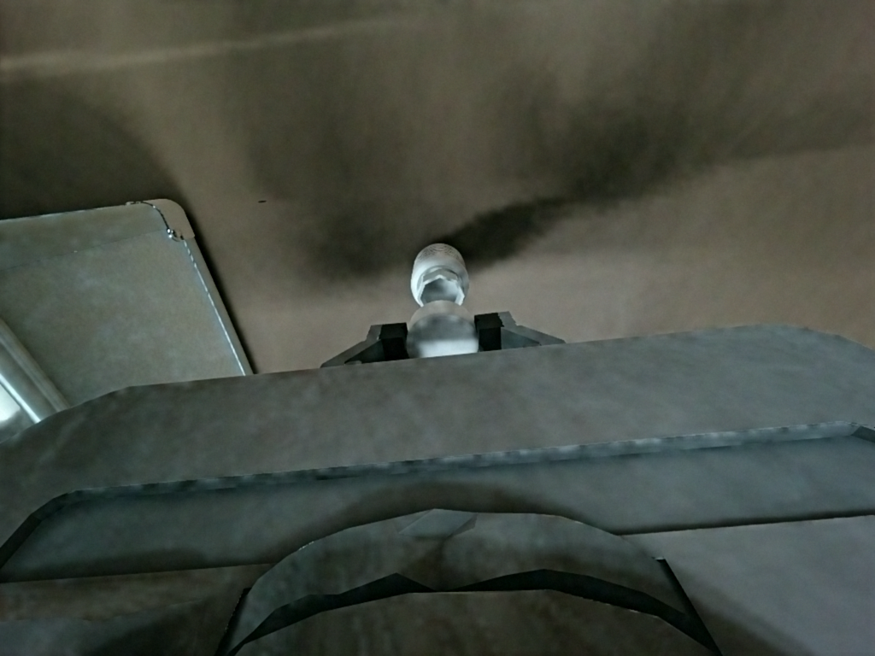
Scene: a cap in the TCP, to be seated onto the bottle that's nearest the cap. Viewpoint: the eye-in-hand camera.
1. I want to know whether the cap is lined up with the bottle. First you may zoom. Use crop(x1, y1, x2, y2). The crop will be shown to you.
crop(360, 270, 520, 430)
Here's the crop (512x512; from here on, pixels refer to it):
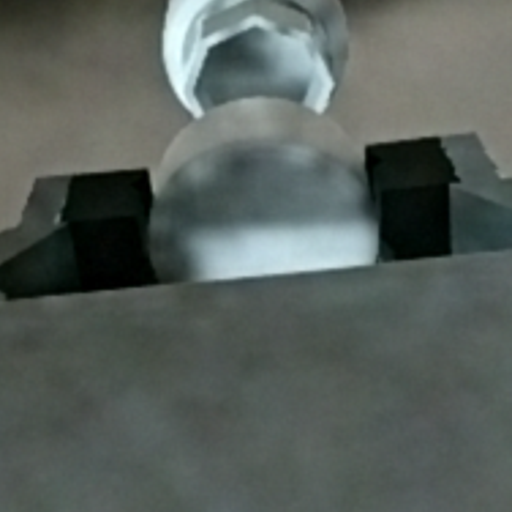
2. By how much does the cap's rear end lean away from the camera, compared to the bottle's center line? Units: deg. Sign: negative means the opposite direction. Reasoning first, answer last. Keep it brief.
If it were straight, the cap would be seen about 28° from end-on
It's seen about 27° from end-on
Its rear end leans 28 - 27 = 1° closer to the camera, so its leading end points farther from the camera
=> -1
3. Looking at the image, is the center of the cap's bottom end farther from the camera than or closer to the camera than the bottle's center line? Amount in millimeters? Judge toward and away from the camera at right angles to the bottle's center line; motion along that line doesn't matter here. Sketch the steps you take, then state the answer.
Leading end at [262, 196], bottle at [257, 88]
Gap along the axis ≈ 29.8 mm
Pushed straight on, it lands at [258, 111]
Its miss has a component of 23.1 px farther from the camera
Scale that way ≈ 5.73 px/mm
Offset = 23.1 / 5.73 = 4.0 mm
=> 4.0 mm farther
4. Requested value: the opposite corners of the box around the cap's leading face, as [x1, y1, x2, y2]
[155, 96, 368, 287]
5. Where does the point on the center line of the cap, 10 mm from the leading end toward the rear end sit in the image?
[262, 231]
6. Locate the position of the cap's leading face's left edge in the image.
[155, 200]
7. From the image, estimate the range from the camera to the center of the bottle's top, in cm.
17.1 cm
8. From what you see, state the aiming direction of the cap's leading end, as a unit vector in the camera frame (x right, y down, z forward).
[0.00, -0.44, 0.90]
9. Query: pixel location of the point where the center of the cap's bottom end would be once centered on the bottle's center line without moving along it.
[261, 170]
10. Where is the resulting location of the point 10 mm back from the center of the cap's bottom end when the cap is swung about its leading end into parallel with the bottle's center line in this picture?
[263, 232]
